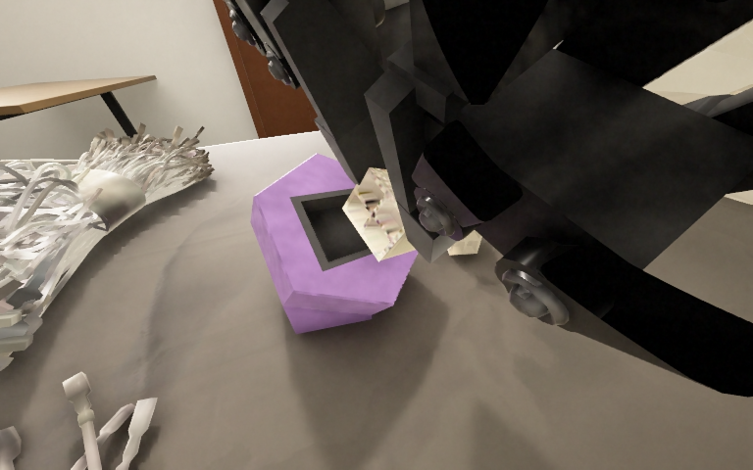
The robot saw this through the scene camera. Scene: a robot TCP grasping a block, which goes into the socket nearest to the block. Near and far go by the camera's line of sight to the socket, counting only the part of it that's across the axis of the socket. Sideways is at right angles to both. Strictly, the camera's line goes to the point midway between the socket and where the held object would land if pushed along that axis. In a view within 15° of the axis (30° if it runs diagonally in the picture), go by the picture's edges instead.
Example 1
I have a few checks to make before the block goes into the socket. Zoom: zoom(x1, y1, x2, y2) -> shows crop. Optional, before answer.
zoom(260, 120, 500, 360)
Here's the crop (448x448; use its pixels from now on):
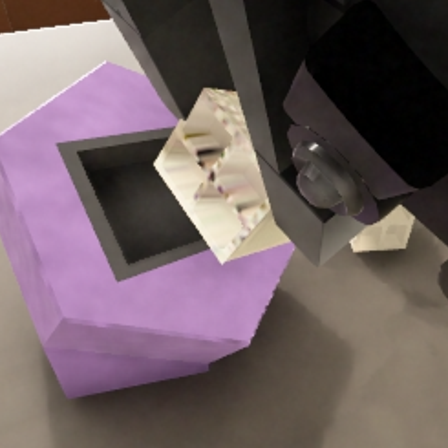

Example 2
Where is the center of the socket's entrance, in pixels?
[171, 188]

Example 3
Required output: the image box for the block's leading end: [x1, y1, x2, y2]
[153, 158, 319, 264]

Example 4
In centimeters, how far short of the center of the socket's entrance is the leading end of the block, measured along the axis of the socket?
1.7 cm

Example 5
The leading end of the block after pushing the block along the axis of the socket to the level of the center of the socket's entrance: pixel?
[196, 246]

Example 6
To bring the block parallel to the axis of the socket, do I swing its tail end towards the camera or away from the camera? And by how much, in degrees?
14.6° towards

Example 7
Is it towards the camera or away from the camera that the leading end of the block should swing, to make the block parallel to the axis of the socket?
away

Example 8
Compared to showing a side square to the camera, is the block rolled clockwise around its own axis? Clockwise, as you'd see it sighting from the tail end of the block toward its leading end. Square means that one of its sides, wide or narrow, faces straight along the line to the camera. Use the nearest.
yes

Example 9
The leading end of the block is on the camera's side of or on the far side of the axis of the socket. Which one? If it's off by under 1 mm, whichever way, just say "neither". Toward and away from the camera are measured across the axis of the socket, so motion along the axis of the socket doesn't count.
camera's side

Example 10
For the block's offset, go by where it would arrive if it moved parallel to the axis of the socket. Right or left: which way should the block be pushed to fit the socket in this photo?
It should be pushed to the left.

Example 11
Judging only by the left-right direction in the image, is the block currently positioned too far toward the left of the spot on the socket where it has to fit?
No

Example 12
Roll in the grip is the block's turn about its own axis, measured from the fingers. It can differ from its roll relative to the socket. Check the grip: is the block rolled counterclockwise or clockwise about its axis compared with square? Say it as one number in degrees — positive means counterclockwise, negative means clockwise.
-1.2
